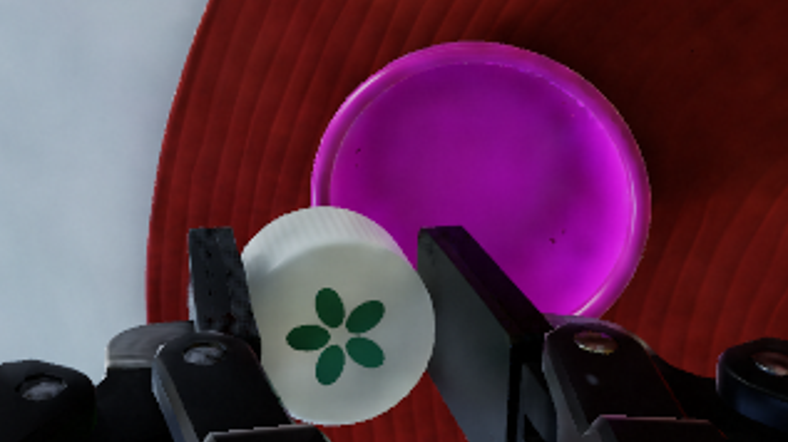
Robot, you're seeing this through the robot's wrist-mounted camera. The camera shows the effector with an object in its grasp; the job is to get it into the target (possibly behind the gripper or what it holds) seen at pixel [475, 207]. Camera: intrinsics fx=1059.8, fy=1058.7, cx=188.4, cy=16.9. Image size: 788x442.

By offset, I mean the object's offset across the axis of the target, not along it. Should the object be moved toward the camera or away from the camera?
toward the camera

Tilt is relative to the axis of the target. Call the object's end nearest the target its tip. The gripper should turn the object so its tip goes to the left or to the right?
So the tip goes to the right.

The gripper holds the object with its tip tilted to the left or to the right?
The tip is tilted to the left.

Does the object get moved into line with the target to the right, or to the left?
right
